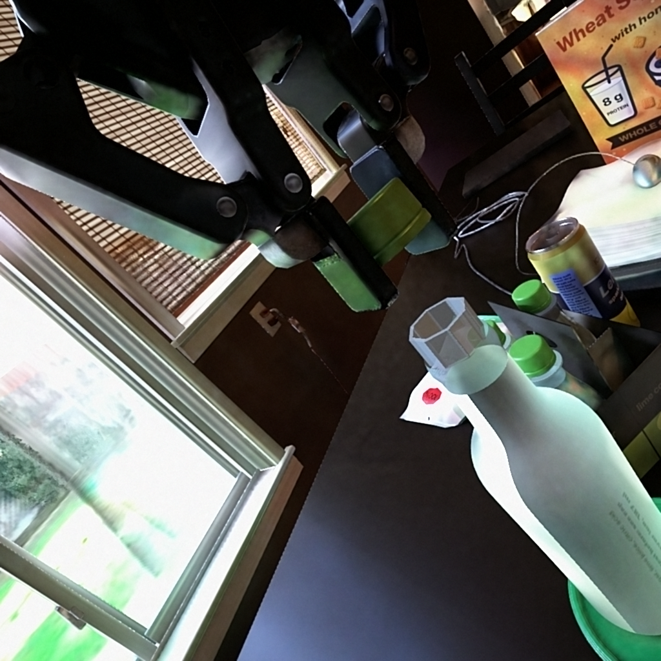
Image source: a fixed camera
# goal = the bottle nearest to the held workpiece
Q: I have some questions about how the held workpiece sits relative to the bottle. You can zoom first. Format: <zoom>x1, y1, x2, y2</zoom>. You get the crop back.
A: <zoom>310, 130, 550, 370</zoom>
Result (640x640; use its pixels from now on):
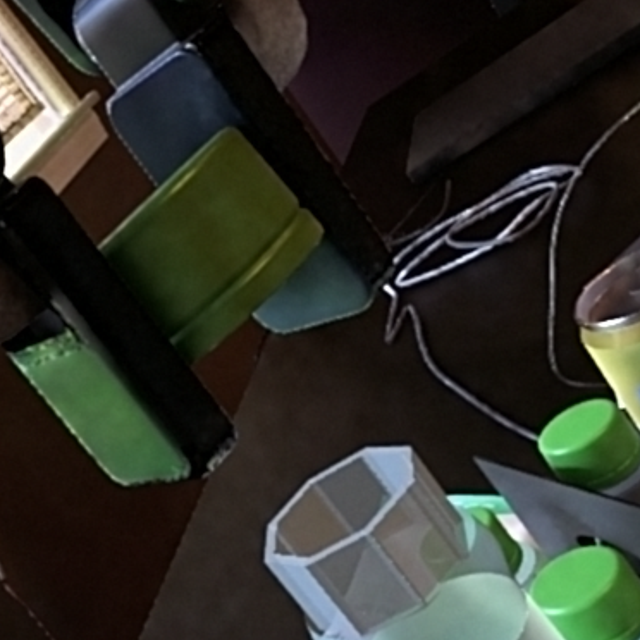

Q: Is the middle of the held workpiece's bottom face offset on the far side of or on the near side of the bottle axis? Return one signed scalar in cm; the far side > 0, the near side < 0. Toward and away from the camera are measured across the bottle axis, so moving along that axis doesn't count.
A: 0.33

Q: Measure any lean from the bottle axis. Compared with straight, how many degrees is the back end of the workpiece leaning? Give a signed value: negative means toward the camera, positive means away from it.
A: +7°

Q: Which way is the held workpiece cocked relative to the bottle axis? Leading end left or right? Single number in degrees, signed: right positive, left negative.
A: 4

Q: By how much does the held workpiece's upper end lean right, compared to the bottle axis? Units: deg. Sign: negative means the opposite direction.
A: -4
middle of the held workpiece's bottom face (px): (231, 310)
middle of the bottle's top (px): (336, 504)
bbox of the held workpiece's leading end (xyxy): [145, 228, 324, 391]
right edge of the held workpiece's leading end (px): (322, 228)
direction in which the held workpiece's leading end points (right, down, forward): [0.68, 0.71, 0.17]
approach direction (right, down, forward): [0.63, 0.71, 0.30]
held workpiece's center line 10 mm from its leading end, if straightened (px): (181, 243)
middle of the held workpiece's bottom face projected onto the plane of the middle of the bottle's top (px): (357, 475)
